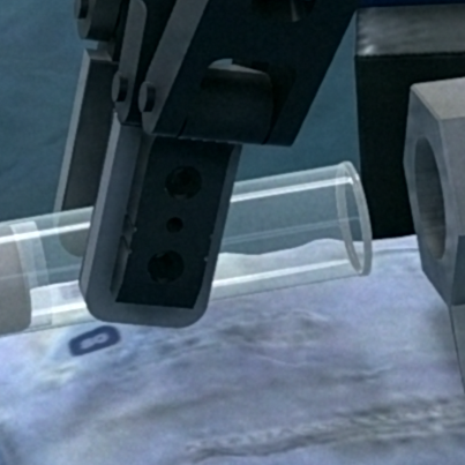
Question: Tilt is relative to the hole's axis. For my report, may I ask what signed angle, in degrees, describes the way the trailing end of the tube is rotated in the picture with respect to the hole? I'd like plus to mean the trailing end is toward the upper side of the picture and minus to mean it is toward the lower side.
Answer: -2.0°
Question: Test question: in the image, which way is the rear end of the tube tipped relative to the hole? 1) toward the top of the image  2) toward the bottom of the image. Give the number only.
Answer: 2
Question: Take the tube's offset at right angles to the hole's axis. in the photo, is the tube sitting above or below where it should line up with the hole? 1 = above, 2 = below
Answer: 2
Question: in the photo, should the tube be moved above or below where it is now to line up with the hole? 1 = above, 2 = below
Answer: 1
